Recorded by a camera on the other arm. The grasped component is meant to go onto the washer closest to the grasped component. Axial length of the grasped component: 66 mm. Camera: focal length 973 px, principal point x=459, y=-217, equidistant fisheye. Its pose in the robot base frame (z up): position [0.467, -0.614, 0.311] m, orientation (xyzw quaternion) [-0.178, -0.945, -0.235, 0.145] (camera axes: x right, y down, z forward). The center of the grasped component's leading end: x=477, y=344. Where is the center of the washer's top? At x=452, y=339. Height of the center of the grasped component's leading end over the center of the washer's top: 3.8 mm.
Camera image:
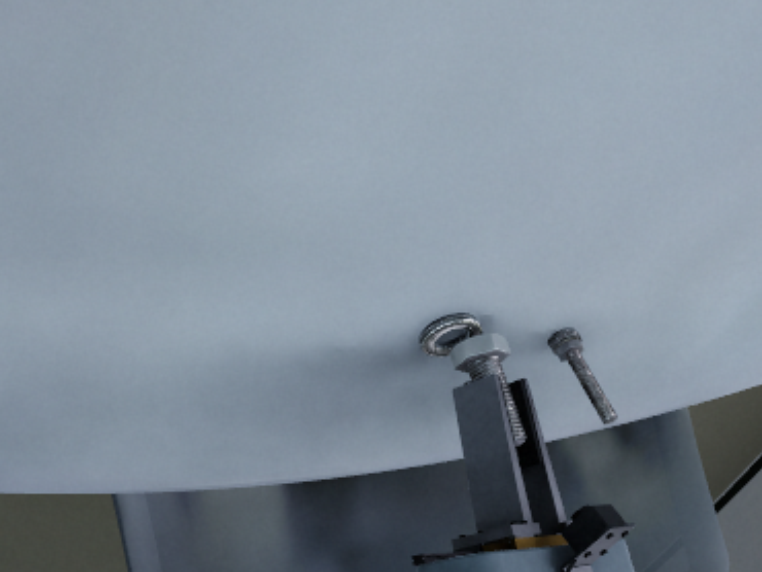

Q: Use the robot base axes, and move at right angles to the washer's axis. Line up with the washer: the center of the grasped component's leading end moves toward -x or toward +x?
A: +x
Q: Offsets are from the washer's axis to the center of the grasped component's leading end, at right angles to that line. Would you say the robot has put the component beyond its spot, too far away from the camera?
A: Yes
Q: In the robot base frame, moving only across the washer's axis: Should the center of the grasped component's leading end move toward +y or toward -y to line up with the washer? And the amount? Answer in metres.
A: Can't tell exactly from this view: probably between 0.0150 m -y and 0.0040 m -y. I'd look again from closer, or from another side.
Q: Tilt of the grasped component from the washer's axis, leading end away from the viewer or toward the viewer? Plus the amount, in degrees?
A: Toward, 9 degrees
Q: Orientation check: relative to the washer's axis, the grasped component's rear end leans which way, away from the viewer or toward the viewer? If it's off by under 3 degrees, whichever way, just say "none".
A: Away
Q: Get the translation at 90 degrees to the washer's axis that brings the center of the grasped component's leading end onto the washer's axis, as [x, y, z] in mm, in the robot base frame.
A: [10.8, -11.1, 0.0]
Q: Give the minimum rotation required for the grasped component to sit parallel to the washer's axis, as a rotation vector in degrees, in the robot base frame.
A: [8, -8, 0]
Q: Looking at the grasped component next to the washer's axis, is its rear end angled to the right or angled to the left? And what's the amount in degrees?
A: Left, 7 degrees
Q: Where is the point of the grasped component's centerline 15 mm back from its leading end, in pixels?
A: x=484, y=366
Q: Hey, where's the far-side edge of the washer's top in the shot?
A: x=459, y=352
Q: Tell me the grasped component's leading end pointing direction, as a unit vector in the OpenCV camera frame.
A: [-0.27, -0.56, 0.79]
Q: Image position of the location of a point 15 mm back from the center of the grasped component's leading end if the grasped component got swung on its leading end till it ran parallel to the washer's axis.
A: x=486, y=364
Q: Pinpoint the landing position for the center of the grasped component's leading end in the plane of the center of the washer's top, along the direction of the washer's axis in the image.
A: x=474, y=339
